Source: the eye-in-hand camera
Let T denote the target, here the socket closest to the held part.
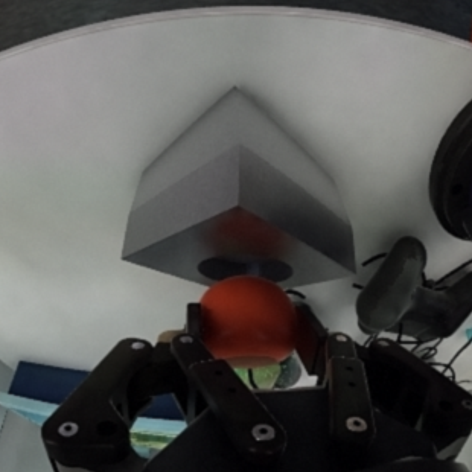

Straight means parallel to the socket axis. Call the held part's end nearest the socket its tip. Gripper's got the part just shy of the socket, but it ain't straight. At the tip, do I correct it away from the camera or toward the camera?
Toward

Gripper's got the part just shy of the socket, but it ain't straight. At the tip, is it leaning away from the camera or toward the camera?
Away

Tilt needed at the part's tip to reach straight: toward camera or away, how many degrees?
Toward, 11°

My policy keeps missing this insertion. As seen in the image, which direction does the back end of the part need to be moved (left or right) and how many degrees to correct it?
Left, 5 degrees

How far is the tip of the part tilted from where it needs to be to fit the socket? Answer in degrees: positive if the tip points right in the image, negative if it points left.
-5°
